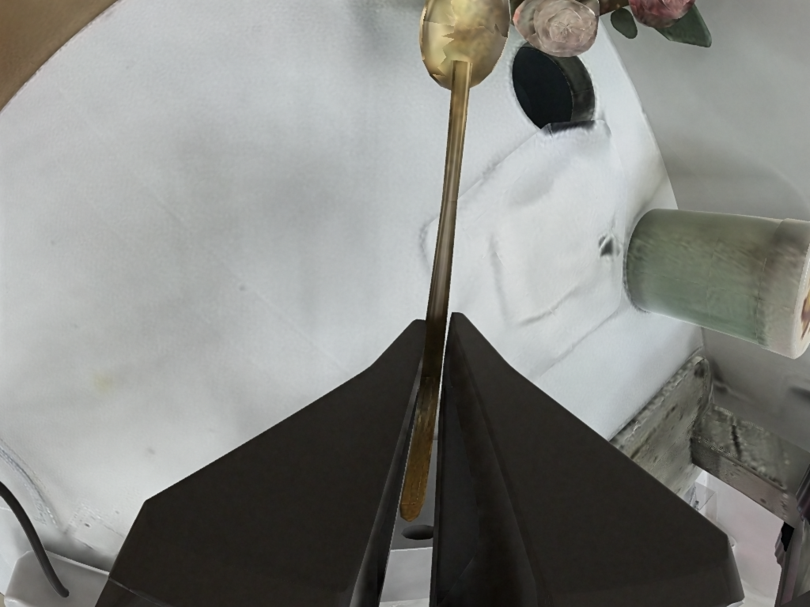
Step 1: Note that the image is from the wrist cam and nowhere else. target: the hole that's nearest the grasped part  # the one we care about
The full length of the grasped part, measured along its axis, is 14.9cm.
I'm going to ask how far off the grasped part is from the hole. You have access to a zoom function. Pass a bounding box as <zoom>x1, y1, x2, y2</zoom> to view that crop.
<zoom>350, 420, 480, 550</zoom>
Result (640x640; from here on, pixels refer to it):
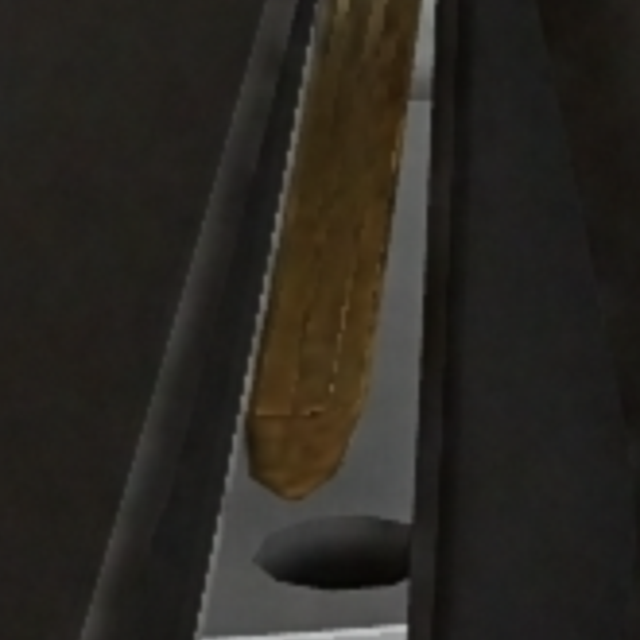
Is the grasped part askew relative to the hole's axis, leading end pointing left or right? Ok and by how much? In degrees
0 degrees
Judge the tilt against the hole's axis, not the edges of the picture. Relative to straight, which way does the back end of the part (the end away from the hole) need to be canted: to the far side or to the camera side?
Far side
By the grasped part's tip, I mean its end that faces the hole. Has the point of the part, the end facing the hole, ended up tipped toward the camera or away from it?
Away from it
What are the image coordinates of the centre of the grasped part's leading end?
(292, 491)
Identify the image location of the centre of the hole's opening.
(348, 552)
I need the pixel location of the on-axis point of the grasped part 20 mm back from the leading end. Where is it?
(321, 294)
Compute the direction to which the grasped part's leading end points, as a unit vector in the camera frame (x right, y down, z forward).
[-0.08, 0.93, 0.35]
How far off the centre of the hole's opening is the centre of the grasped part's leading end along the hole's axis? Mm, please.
5.2 mm
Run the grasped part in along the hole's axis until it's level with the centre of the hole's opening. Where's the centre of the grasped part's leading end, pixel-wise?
(283, 543)
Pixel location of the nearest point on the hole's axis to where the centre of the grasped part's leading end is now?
(358, 500)
